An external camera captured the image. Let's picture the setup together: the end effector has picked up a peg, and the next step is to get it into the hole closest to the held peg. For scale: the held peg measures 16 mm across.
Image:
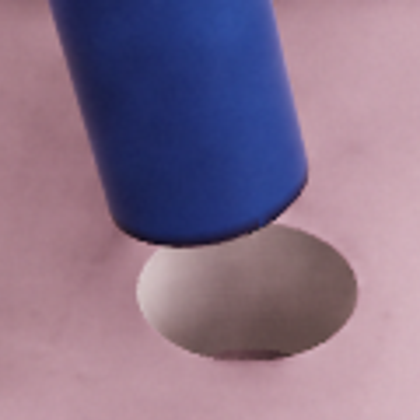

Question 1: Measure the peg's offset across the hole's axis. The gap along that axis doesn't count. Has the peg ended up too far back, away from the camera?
Yes

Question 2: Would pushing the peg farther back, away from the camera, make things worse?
Yes

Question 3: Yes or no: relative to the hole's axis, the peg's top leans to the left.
Yes

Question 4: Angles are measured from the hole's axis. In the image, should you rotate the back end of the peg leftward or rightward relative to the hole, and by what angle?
Rightward, 11°

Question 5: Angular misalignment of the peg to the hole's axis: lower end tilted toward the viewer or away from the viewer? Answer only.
Toward

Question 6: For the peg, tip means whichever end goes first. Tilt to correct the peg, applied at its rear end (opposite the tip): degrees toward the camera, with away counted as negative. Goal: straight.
4°
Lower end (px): [209, 190]
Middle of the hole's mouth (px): [247, 288]
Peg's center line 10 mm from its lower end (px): [181, 80]
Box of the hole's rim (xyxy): [139, 220, 355, 360]
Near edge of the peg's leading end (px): [209, 250]
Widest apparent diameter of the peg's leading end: 204 px
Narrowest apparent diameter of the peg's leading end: 113 px
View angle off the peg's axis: 57°
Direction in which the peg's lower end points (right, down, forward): [0.16, 0.70, 0.70]
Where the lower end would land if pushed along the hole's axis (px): [211, 269]
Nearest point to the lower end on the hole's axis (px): [246, 210]
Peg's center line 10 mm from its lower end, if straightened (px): [206, 82]
